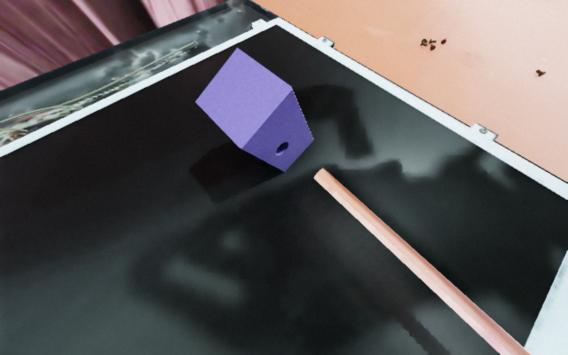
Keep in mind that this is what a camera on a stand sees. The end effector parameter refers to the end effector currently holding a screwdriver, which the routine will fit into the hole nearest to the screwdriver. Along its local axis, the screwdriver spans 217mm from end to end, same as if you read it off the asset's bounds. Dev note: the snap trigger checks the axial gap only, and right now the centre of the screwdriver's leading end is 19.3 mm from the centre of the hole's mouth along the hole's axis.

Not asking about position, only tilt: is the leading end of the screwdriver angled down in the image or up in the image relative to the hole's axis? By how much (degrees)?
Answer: 1° up
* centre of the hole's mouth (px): x=282, y=149
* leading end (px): x=318, y=173
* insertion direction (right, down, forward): [-0.67, -0.67, 0.32]
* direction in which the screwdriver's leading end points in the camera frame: [-0.66, -0.68, 0.34]
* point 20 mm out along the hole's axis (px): x=314, y=178
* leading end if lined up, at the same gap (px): x=312, y=177
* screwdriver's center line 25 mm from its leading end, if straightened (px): x=366, y=215
